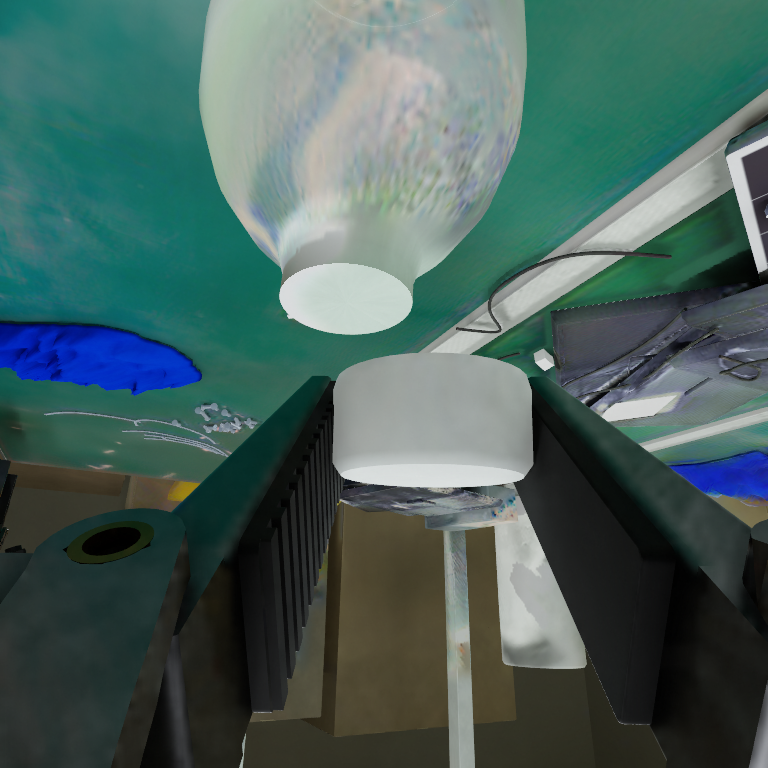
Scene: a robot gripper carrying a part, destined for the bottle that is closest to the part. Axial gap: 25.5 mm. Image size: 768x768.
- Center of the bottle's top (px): [346, 302]
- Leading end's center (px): [430, 385]
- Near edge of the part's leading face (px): [441, 351]
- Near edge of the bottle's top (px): [342, 262]
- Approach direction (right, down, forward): [0.01, -0.92, 0.39]
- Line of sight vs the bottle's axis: 58°
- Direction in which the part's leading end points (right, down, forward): [0.02, -0.96, 0.29]
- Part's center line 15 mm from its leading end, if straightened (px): [432, 464]
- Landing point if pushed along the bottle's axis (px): [428, 270]
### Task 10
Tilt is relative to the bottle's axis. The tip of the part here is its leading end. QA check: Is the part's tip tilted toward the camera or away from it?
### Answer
The tip is tilted 6° toward the camera.
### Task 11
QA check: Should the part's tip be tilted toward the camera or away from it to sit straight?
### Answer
The tip should be tilted 6° away from the camera.
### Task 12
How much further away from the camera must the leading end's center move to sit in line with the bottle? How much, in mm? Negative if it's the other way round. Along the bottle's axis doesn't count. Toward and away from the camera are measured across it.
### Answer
+13
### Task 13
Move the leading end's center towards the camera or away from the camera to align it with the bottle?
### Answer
Away
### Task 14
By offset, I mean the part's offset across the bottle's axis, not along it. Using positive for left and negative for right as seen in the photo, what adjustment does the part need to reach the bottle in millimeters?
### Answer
+18 mm
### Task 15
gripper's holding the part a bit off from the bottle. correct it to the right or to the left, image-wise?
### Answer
to the left
